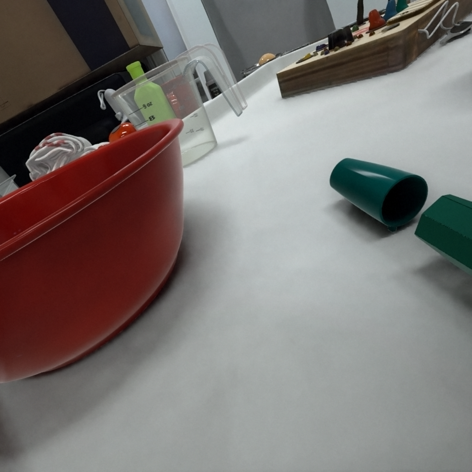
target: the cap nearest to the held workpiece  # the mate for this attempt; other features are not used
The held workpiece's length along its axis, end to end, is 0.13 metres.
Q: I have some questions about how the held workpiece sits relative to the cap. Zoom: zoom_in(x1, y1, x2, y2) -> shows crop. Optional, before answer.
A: zoom_in(292, 120, 472, 300)
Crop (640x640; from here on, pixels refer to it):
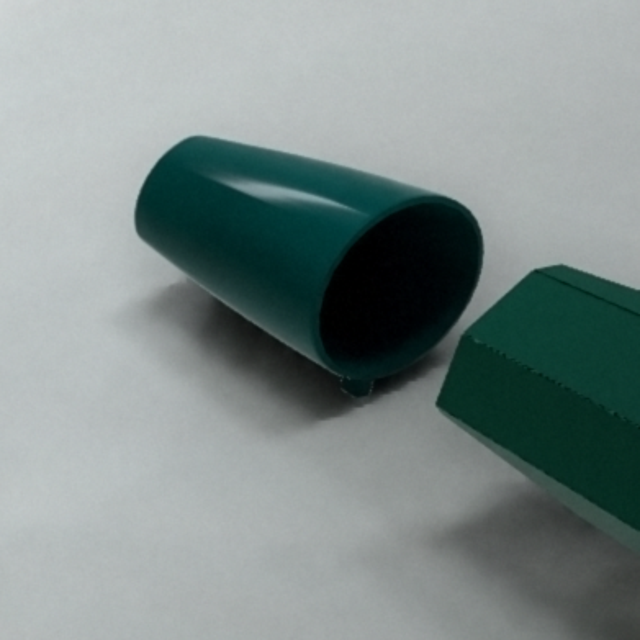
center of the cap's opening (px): [397, 292]
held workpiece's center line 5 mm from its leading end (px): [592, 386]
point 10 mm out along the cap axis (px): [490, 335]
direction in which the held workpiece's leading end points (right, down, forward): [-0.26, -0.51, 0.82]
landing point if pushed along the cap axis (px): [354, 273]
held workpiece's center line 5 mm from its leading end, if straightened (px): [593, 382]

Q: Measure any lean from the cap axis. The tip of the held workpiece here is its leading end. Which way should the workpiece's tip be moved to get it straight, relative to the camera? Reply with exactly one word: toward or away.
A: away

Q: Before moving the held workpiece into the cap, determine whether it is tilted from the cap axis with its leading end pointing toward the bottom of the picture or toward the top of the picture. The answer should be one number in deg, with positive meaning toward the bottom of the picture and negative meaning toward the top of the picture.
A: -2

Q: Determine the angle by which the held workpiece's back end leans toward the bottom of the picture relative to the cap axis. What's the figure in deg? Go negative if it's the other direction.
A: 2

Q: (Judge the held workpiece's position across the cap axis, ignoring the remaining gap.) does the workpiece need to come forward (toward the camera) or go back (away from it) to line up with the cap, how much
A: back, 6 mm

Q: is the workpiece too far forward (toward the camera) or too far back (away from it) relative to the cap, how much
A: too far forward, 6 mm
